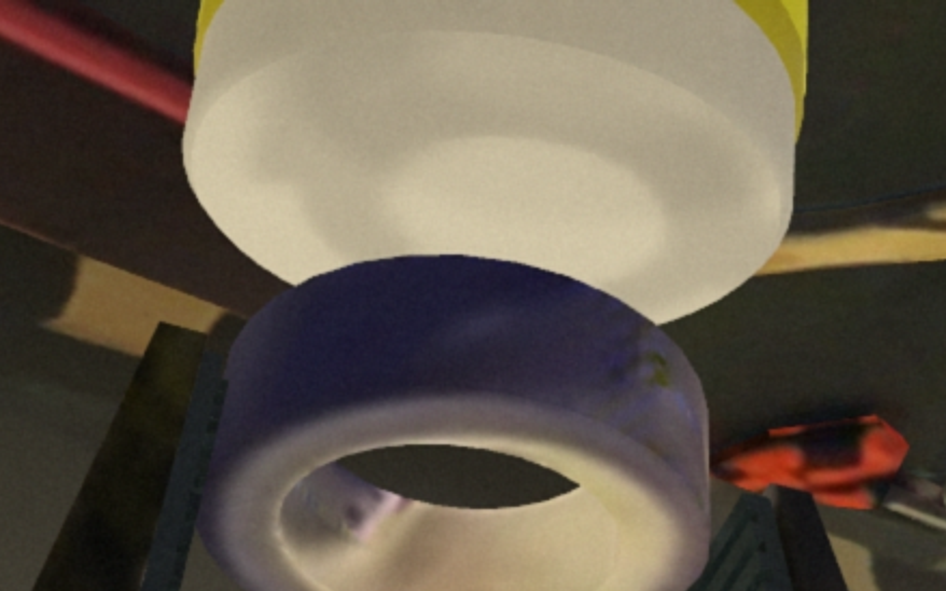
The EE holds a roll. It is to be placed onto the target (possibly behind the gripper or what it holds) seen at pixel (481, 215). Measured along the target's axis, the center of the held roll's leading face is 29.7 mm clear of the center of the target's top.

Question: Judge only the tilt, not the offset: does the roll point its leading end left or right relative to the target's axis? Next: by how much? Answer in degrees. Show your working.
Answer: Leading end at (462, 418)
10 mm back along its center line: (455, 491)
If it were straight, that would be at (452, 501)
The difference has a component of 1.2 px right
At about 9.11 px/mm, that's 1.2 / 9.11 = 0.1 mm
Its tail end leans asin(0.1 / 10) = 1° that way, so its leading end points left
So: Left, 1°
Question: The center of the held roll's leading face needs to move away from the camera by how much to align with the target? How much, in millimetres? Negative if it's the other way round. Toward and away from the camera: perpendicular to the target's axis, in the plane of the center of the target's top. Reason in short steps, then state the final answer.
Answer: Leading end at (462, 418), target at (481, 215)
Gap along the axis ≈ 29.7 mm
Pushed straight on, it lands at (489, 190)
Its miss has a component of 25.7 px towards the camera
Scale that way ≈ 4.17 px/mm
Offset = 25.7 / 4.17 = 6.2 mm
So: 6.2
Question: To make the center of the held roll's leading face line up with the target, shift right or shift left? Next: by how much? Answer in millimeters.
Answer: Left, 0.5 mm
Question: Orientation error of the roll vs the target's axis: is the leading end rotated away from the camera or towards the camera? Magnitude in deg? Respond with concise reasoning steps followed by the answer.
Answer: If it were straight, the roll would be seen about 69° from end-on
It's seen about 53° from end-on
Its tail end leans 69 - 53 = 16° towards the camera, so its leading end points away from the camera
So: Away, 16°
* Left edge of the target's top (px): (185, 181)
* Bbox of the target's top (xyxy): [182, 25, 789, 342]
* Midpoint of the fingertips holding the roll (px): (463, 490)
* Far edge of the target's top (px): (467, 340)
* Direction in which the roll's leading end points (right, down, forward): [0.09, -0.80, 0.59]
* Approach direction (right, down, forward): [0.11, -0.93, 0.35]
